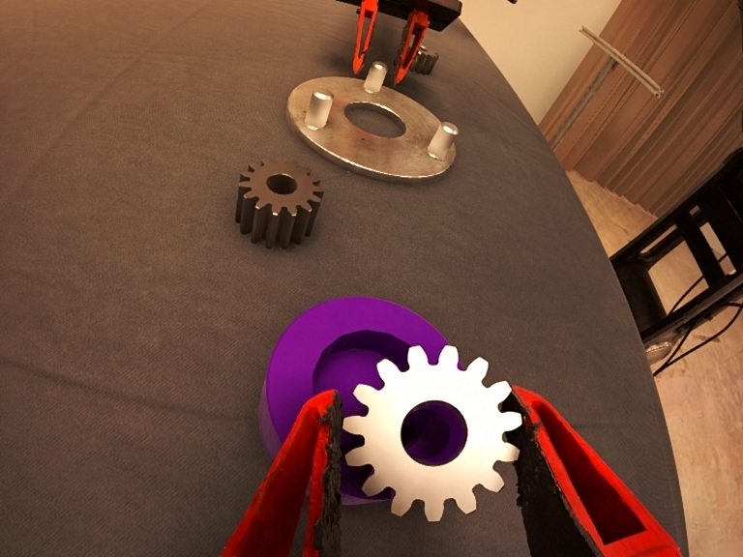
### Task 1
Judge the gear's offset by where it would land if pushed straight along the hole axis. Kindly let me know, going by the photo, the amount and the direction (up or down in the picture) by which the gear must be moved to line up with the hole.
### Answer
Up, 17 mm
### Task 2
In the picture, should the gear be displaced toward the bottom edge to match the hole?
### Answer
No
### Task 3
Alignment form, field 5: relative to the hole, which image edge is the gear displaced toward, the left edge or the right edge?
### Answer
Right edge
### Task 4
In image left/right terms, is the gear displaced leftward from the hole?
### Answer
No
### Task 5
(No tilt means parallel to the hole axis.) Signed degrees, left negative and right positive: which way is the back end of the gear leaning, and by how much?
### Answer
-21°
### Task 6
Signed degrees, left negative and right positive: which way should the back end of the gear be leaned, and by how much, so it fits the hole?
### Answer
+21°
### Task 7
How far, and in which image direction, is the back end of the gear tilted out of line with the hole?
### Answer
21° to the left
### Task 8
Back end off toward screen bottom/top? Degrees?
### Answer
Toward screen bottom, 13°
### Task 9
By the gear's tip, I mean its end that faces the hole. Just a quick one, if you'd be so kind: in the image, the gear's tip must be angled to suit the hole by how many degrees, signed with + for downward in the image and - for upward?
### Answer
+13°
